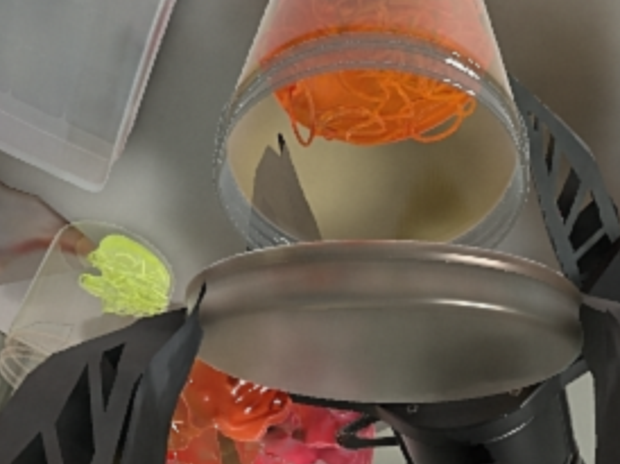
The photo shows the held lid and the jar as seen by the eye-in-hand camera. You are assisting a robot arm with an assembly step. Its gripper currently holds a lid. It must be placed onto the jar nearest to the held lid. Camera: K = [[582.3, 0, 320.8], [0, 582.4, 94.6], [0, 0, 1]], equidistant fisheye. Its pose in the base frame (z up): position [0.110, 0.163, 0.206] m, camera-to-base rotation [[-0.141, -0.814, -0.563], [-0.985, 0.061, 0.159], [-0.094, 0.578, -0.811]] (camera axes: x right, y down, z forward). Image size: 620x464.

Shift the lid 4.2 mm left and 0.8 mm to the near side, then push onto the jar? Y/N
No. Swing the lid's tail end 14 deg to the near side, pivoting on its leading end. Then make that move, and guide it straight on.
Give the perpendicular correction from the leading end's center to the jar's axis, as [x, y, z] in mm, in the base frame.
[1.2, 4.1, 0.0]
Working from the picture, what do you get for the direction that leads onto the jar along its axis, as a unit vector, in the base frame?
[0.00, 0.00, -1.00]
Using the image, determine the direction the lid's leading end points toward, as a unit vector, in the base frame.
[0.24, -0.03, -0.97]
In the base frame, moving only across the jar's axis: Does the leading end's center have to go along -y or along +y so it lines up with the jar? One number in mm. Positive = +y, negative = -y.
4.1
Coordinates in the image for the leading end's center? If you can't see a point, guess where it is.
[383, 324]
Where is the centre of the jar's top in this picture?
[369, 199]
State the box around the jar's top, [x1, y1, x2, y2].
[212, 63, 529, 292]
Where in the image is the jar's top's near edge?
[371, 62]
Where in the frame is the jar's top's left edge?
[212, 193]
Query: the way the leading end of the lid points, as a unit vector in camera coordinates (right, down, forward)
[0.09, -0.76, 0.64]
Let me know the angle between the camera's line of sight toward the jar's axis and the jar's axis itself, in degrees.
46
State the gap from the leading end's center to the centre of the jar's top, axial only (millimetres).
36.4
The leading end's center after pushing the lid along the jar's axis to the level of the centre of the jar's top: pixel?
[386, 202]
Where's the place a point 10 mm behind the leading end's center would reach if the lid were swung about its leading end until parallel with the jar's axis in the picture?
[381, 365]
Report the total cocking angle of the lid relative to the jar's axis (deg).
14
